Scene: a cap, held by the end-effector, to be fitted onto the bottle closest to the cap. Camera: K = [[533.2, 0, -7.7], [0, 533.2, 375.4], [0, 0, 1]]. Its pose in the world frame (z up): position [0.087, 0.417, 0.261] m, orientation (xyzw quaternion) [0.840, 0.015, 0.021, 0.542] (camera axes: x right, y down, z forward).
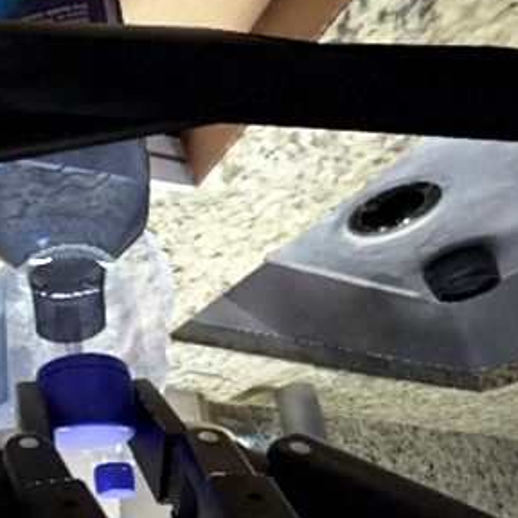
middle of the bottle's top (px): (70, 326)
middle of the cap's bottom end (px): (81, 371)
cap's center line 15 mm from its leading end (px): (85, 417)
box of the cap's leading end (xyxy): [34, 351, 128, 389]
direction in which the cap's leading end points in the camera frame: [-0.02, -0.92, 0.40]

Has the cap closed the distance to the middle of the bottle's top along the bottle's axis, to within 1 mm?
no
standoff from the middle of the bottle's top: 1.37 cm
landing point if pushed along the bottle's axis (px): (77, 333)

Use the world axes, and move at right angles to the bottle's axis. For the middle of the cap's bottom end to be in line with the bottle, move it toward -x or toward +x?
-x

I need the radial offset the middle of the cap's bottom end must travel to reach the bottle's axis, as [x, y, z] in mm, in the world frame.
[-3.0, 4.3, 0.0]

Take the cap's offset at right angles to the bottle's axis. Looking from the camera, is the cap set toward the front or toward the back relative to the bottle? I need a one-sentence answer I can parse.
It is set toward the back.

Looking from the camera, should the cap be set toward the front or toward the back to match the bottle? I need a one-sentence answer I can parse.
It should be set toward the front.

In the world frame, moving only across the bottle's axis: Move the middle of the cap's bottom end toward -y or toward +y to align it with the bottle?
+y

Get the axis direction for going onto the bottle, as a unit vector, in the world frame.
[0.00, 0.00, -1.00]

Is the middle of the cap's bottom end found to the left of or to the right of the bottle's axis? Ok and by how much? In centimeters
0.20 cm right
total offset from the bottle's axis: 0.52 cm
